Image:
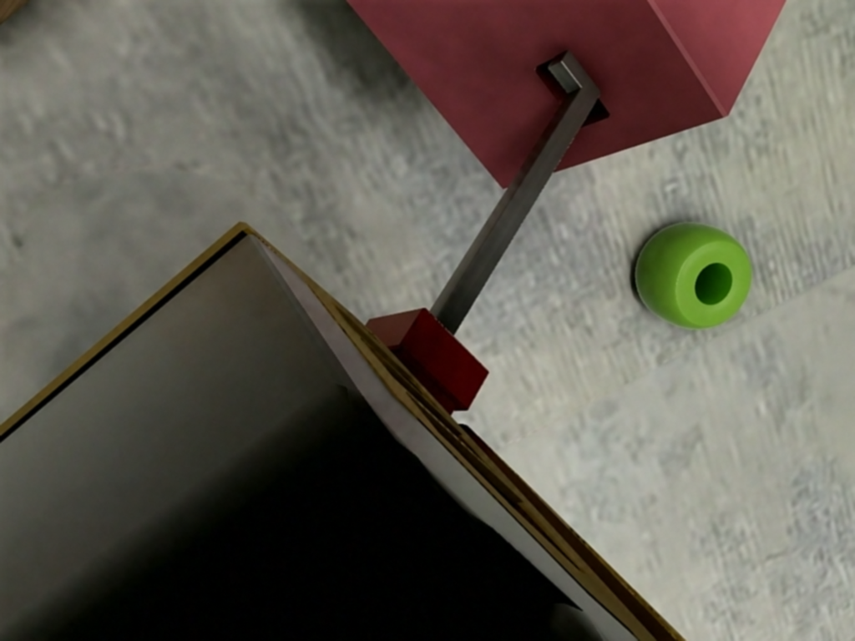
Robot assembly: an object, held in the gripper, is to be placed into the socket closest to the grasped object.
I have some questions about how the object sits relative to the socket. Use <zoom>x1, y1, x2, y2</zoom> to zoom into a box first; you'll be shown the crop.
<zoom>410, 0, 740, 330</zoom>
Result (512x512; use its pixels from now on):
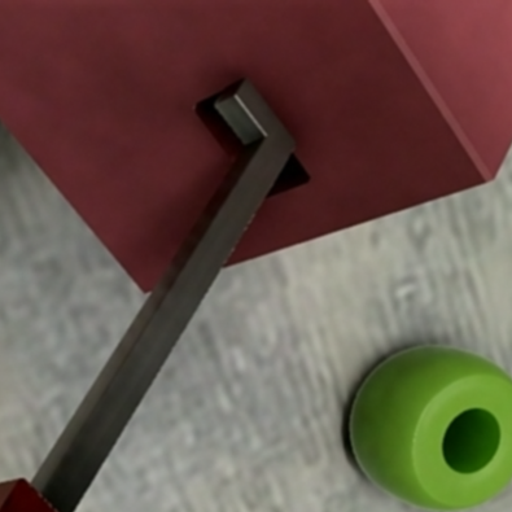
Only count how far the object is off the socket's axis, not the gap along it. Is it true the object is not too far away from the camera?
Yes
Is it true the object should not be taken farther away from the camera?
No
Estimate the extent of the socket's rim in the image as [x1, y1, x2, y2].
[190, 81, 312, 200]
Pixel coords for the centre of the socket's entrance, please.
(251, 143)
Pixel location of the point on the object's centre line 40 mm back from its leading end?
(67, 420)
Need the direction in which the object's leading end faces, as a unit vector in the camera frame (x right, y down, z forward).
[0.48, -0.75, 0.45]
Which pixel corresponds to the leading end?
(262, 115)
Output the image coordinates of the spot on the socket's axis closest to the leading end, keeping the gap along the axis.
(249, 146)
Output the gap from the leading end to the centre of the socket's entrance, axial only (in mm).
0.4 mm
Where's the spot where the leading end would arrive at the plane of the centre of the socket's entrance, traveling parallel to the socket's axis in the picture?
(264, 112)
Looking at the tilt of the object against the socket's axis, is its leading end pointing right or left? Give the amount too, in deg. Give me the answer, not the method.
left, 1°
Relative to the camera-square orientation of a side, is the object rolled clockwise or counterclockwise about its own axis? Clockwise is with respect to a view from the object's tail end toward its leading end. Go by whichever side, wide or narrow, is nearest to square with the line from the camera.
clockwise
